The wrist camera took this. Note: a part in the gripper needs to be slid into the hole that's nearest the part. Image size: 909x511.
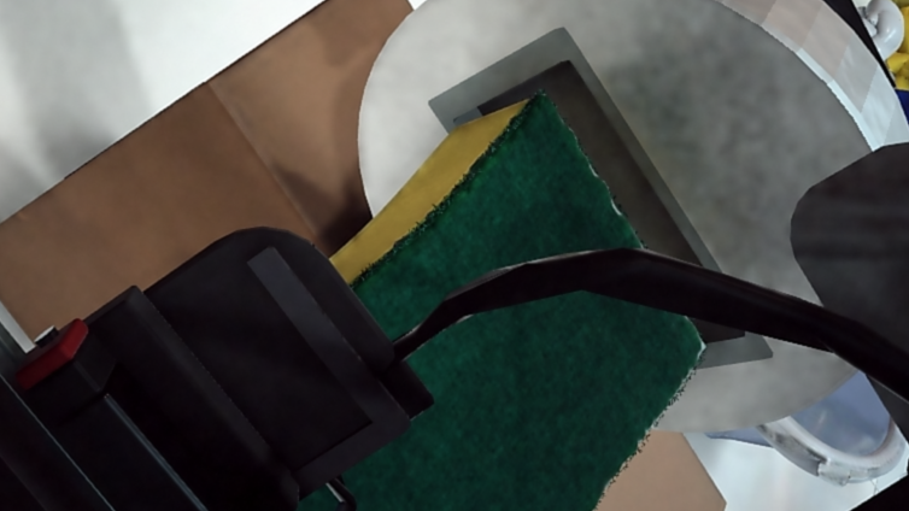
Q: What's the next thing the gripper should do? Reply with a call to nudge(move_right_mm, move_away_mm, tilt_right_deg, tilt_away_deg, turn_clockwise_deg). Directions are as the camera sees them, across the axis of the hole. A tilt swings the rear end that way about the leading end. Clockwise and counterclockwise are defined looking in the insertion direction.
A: nudge(1.5, 0.8, 6, -8, 0)
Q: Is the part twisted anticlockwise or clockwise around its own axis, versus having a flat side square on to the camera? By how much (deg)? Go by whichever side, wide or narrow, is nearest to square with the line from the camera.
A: 26.2° clockwise
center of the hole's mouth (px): x=595, y=223
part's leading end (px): x=582, y=229
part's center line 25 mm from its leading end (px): x=524, y=299
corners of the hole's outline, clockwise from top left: x=449, y=116, x=570, y=58, x=747, y=335, x=616, y=362
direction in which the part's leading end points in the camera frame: [0.60, -0.55, 0.58]
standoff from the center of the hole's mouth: 4.9 mm
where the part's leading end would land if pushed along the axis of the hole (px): x=590, y=217
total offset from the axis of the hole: 1.7 mm
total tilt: 9.4°
